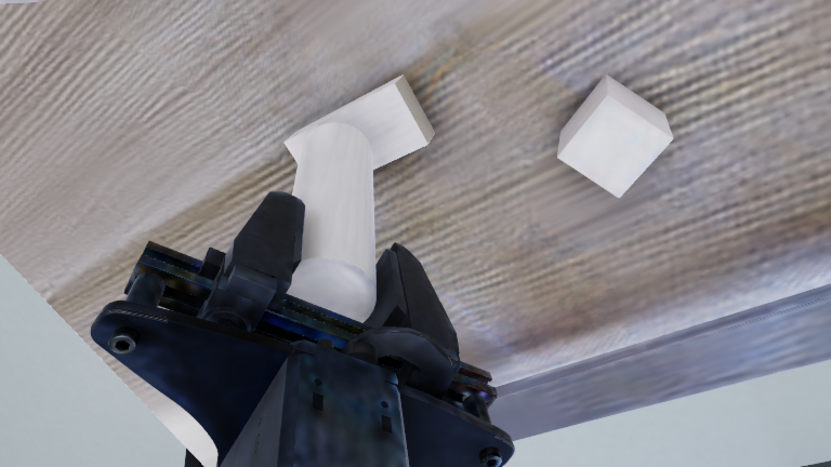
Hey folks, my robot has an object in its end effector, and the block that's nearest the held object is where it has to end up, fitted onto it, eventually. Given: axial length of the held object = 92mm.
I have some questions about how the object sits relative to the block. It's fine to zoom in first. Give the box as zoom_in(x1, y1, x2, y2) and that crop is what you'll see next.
zoom_in(180, 10, 590, 420)
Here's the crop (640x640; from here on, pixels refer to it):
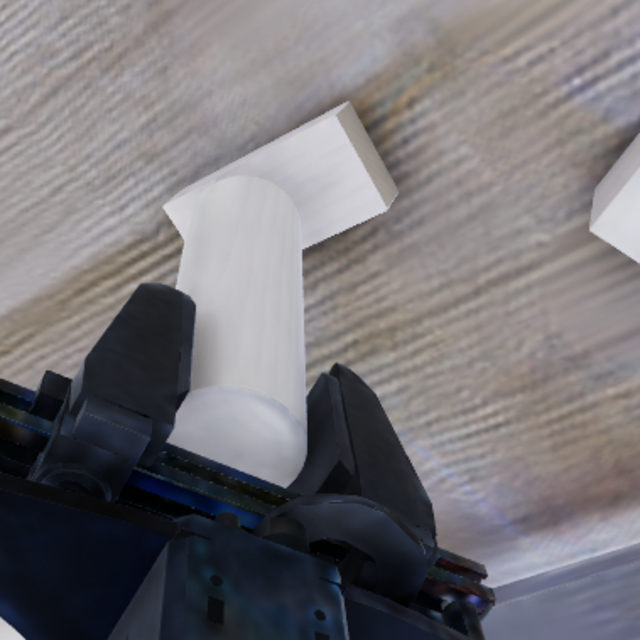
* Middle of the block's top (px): (271, 208)
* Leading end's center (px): (245, 227)
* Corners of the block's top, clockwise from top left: (161, 205), (334, 113), (388, 210), (215, 290)
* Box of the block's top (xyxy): [161, 113, 388, 290]
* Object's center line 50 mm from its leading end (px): (237, 329)
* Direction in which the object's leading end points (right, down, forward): [-0.07, -0.56, 0.82]
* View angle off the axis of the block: 29 degrees
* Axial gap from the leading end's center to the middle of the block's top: 14.5 mm
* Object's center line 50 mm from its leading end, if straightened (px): (165, 310)
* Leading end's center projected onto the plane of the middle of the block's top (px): (263, 208)
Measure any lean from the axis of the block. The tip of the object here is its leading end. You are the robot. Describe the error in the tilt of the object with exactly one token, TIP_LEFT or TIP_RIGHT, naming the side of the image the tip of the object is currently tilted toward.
TIP_LEFT
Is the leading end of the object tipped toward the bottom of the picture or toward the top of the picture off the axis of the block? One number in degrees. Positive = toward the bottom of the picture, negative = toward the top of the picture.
-5
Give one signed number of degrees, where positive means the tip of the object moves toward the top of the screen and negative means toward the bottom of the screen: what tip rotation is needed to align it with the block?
-5
